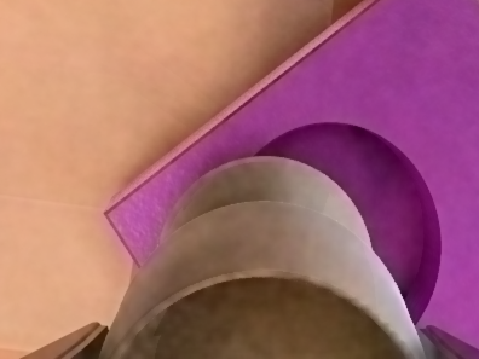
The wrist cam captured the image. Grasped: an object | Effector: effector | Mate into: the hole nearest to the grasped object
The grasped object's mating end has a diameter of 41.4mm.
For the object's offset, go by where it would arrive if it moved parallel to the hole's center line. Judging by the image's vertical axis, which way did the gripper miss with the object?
Down
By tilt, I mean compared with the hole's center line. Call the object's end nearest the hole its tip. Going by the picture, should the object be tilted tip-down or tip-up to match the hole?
tip-down
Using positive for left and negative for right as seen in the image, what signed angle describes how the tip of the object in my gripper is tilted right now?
-5°
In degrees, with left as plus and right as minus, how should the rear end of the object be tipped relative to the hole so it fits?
-5°
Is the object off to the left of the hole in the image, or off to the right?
It's off to the left.
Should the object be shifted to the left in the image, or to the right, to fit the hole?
It should be shifted to the right.
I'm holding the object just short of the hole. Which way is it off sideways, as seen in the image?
Left.
